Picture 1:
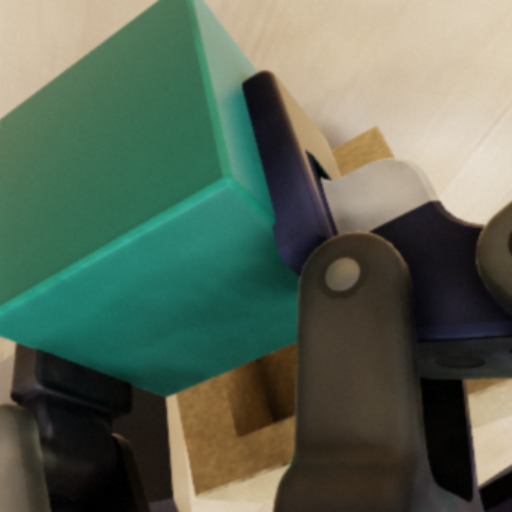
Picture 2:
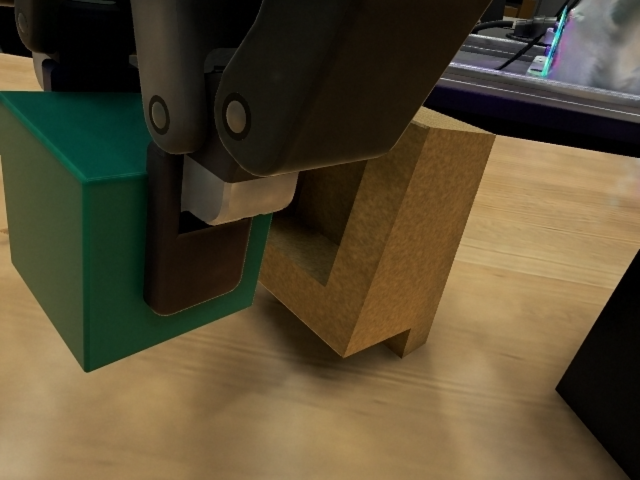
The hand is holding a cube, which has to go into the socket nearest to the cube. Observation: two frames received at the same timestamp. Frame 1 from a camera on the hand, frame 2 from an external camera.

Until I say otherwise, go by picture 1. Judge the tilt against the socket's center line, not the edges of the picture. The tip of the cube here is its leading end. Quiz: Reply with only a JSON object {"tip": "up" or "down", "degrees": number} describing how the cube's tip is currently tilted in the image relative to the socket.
{"tip": "down", "degrees": 3}
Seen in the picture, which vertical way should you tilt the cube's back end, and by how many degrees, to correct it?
Down, 3°
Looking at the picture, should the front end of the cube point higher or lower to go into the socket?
higher
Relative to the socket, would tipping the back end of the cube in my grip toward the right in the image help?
Yes
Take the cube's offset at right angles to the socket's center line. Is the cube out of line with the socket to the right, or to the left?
left
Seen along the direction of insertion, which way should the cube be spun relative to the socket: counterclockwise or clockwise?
It should be spun counterclockwise.
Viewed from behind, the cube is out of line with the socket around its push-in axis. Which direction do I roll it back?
Counterclockwise
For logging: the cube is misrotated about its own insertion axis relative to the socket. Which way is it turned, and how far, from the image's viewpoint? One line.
clockwise 3 degrees
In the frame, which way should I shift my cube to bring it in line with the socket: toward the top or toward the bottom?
bottom
